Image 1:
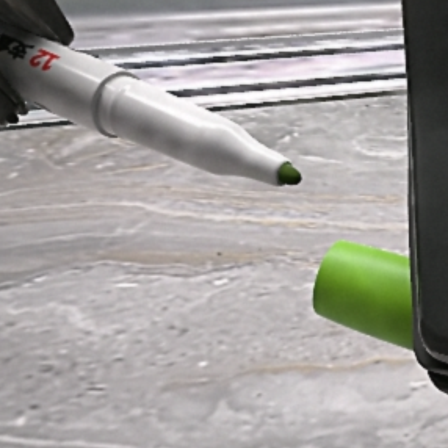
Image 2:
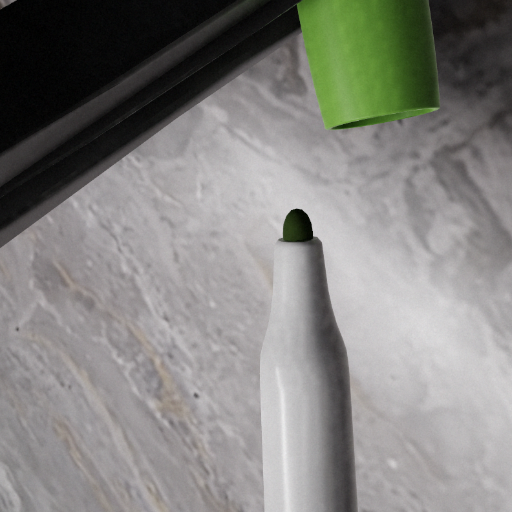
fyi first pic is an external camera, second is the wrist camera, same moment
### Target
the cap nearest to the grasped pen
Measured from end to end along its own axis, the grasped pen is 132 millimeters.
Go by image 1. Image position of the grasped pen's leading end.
(300, 180)

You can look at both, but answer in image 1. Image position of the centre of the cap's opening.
(330, 277)

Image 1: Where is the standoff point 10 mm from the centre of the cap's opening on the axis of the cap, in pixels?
(265, 256)

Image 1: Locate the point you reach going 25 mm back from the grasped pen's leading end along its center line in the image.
(158, 121)

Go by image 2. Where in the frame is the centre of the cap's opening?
(382, 119)

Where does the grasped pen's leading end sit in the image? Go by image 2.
(296, 208)

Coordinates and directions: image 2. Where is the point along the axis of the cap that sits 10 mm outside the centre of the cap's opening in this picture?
(401, 225)

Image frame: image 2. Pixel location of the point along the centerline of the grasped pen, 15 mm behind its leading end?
(304, 376)

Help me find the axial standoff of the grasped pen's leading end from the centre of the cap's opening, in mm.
7

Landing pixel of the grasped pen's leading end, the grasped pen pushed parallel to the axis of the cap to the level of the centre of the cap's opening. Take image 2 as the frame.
(282, 131)

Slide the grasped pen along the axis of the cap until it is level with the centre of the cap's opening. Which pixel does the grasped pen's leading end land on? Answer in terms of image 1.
(345, 194)

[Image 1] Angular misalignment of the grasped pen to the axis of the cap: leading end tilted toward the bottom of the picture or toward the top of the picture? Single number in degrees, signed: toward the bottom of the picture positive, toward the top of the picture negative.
5

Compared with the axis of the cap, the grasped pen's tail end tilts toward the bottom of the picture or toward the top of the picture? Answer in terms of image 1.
Up

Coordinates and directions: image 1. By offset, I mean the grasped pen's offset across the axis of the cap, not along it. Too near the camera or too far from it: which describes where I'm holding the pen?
Too near the camera.

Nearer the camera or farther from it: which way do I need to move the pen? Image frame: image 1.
Farther from it.

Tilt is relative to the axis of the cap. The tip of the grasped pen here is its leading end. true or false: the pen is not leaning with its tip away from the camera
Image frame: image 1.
true

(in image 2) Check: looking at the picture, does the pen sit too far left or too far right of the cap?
Too far left

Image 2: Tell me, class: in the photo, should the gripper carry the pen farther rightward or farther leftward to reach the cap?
It should carry it farther rightward.

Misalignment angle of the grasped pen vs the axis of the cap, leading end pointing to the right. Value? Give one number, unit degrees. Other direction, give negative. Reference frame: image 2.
8

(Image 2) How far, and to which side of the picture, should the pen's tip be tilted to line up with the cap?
8° to the left
